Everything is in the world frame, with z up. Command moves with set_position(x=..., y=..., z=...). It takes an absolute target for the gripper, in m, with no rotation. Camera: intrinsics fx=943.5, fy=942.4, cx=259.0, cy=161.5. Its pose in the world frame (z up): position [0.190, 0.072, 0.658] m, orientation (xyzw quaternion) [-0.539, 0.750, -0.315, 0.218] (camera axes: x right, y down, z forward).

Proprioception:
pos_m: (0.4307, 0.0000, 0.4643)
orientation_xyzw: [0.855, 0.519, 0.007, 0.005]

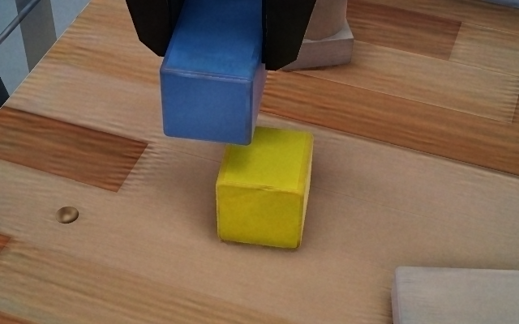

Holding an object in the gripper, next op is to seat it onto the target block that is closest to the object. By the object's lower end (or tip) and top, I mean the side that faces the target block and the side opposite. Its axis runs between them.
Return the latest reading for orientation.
[0.855, 0.519, 0.007, 0.005]
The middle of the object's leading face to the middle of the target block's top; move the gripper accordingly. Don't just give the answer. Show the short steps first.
Now at (0.4307, 0.0000, 0.4643)
Move by (-0.0269, -0.0068, -0.0121)
x: 0.4307 - 0.0269 = 0.4038
y: 0.0000 - 0.0068 = -0.0068
z: 0.4643 - 0.0121 = 0.4522
Answer: set_position(x=0.4038, y=-0.0068, z=0.4522)
